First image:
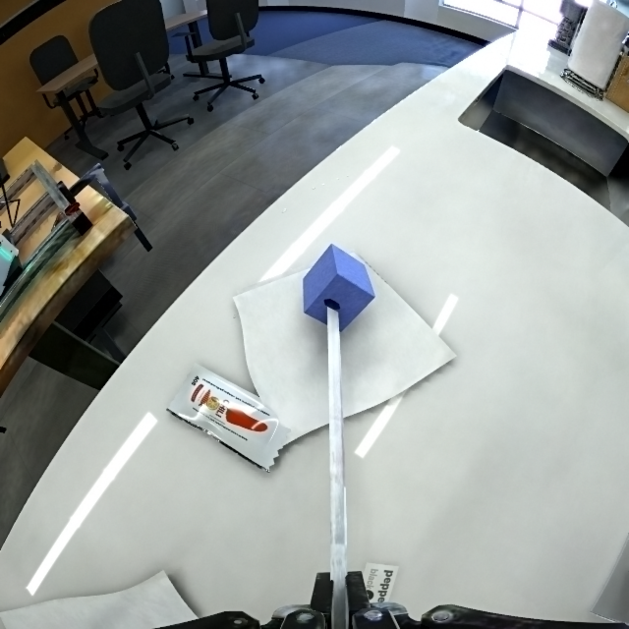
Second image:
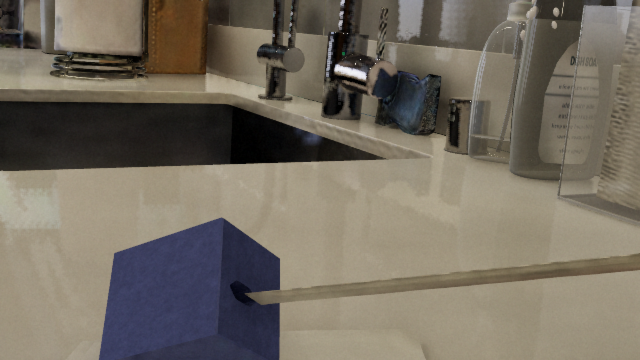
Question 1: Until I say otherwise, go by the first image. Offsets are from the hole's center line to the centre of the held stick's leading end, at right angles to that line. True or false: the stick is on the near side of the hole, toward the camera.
False

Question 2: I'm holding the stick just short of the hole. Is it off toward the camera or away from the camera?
It's off away from the camera.

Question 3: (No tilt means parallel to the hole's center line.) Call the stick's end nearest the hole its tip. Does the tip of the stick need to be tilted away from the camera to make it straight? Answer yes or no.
yes

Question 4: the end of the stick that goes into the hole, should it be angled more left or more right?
left
